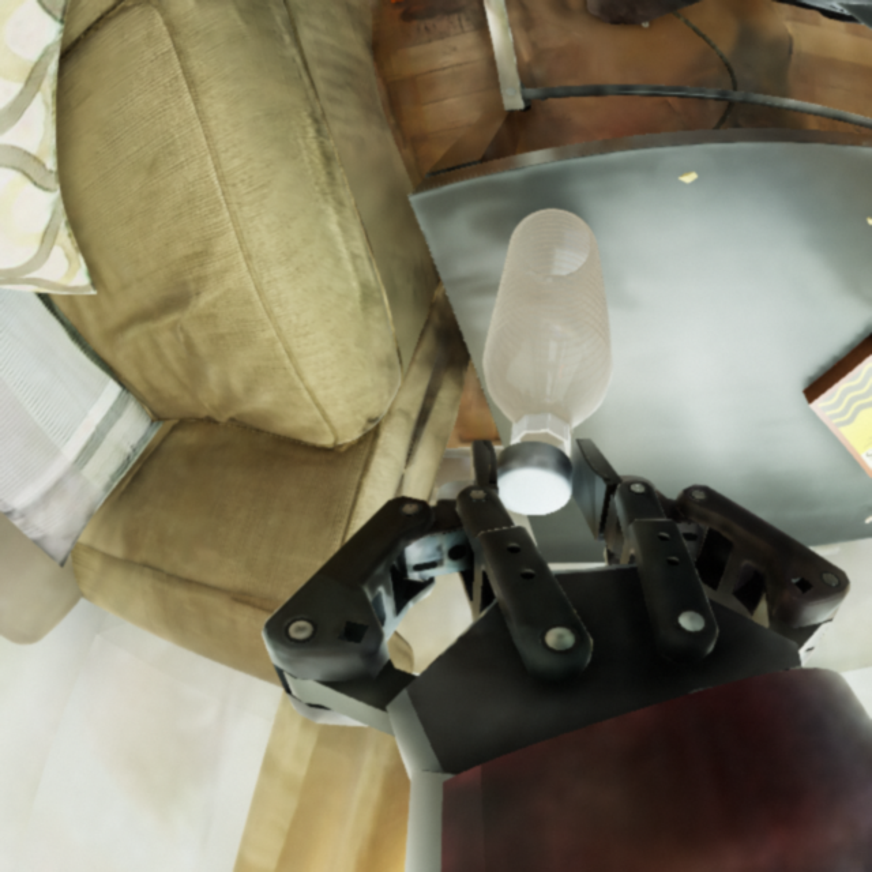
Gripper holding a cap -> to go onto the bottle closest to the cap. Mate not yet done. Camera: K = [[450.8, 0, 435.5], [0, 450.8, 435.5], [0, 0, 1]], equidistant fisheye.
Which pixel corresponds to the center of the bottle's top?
[540, 449]
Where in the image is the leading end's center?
[533, 467]
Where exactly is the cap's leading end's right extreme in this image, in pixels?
[571, 470]
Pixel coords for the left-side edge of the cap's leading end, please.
[495, 463]
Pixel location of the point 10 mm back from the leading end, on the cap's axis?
[531, 487]
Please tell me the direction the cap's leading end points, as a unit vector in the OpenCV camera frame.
[0.21, -0.71, 0.68]
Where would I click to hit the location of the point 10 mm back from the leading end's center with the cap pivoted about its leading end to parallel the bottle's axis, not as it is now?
[531, 488]
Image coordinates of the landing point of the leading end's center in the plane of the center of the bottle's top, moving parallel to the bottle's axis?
[535, 449]
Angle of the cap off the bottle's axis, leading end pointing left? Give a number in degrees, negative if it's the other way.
0
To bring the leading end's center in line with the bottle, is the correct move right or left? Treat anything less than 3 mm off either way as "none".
none
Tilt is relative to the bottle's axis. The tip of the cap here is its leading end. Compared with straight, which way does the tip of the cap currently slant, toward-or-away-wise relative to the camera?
Away from the camera
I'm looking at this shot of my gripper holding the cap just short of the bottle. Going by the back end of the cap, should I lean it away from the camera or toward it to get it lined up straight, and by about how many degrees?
Away from the camera, 3°
